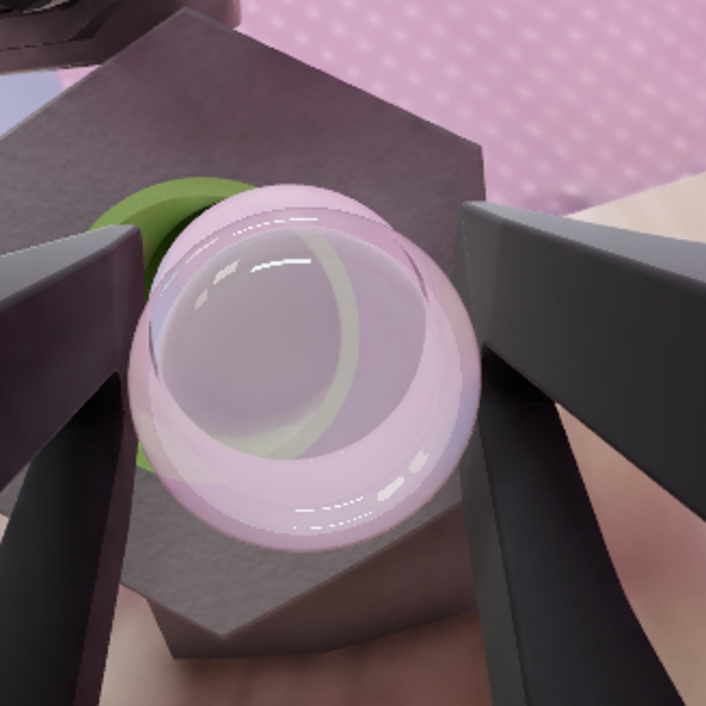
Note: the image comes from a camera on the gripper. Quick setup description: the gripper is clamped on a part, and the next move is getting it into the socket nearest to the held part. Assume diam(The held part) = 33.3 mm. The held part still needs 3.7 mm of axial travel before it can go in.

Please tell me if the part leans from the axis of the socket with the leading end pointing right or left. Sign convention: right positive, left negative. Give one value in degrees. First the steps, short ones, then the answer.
Leading end at (288, 325)
50 mm back along its center line: (299, 378)
If it were straight, that would be at (196, 400)
The difference has a component of 102.4 px right
At about 14.07 px/mm, that's 102.4 / 14.07 = 7.3 mm
Its tail end leans asin(7.3 / 50) = 8° that way, so its leading end points left
So: -8
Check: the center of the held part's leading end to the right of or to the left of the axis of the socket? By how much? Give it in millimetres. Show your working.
Leading end at (288, 325), socket at (201, 333)
Gap along the axis ≈ 3.7 mm
Pushed straight in, it lands at (292, 322)
Its miss has a component of 91.0 px right
Scale that way ≈ 8.15 px/mm
Offset = 91.0 / 8.15 = 11.2 mm
So: 11.2 mm right
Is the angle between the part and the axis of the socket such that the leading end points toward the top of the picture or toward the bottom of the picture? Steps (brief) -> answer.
Leading end at (288, 325)
50 mm back along its center line: (299, 378)
If it were straight, that would be at (196, 400)
The difference has a component of 23.6 px toward the top of the picture
At about 13.8 px/mm, that's 23.6 / 13.8 = 1.7 mm
Its tail end leans asin(1.7 / 50) = 2° that way, so its leading end points toward the bottom of the picture
So: down
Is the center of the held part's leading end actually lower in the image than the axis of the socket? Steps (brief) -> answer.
Leading end at (288, 325), socket at (201, 333)
Gap along the axis ≈ 3.7 mm
Pushed straight in, it lands at (292, 322)
Its miss has a component of 12.3 px toward the top of the picture
Scale that way ≈ 8.11 px/mm
Offset = 12.3 / 8.11 = 1.5 mm
So: no
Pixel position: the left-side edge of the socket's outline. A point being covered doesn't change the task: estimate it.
(70, 327)
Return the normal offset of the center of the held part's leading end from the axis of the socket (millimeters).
11.3
